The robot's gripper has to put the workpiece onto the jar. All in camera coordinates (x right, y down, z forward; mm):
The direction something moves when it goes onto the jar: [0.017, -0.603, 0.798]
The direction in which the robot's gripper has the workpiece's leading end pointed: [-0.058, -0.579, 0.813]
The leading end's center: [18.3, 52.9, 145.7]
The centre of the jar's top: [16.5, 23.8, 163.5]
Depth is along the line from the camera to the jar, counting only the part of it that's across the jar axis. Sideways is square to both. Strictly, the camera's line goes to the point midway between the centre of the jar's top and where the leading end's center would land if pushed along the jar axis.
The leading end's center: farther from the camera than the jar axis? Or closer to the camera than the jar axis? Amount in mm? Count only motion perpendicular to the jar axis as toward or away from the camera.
12.6 mm farther
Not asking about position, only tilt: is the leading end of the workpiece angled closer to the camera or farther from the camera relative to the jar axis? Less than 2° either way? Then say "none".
none
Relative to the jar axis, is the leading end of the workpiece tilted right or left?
Left
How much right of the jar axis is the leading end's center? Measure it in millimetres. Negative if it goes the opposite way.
0.8
